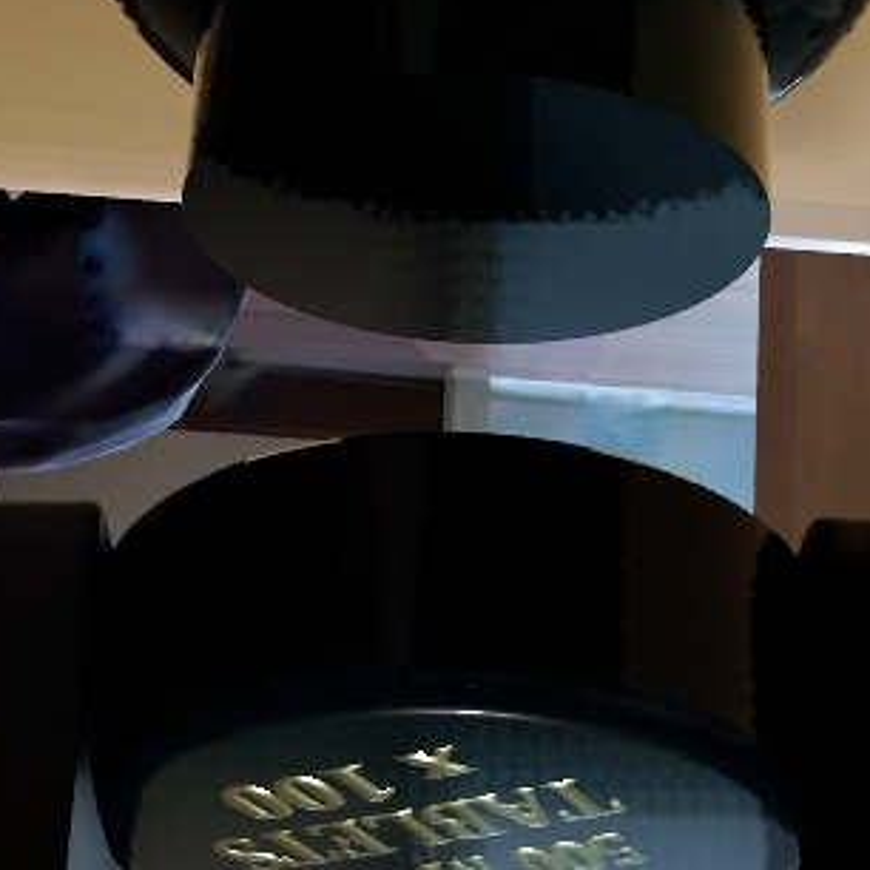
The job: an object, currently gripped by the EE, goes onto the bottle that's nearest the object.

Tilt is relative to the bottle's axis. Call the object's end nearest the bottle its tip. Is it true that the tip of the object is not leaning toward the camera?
Yes
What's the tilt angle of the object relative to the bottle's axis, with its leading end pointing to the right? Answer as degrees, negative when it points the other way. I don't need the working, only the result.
0
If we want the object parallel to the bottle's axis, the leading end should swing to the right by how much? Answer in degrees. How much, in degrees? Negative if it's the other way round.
0
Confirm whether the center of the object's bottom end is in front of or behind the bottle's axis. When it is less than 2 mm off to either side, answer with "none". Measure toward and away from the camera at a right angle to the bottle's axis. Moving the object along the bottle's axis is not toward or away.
behind
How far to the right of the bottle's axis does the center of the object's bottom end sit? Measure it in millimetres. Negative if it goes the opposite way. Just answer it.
-0.2
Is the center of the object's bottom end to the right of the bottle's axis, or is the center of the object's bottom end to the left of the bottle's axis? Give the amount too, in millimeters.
left, 0.2 mm
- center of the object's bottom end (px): x=456, y=610
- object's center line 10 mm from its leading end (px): x=451, y=777
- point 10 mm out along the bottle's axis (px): x=468, y=404
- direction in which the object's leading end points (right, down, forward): [0.05, -0.83, 0.55]
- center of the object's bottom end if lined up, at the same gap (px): x=464, y=511
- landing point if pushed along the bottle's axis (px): x=466, y=357
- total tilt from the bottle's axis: 10 deg
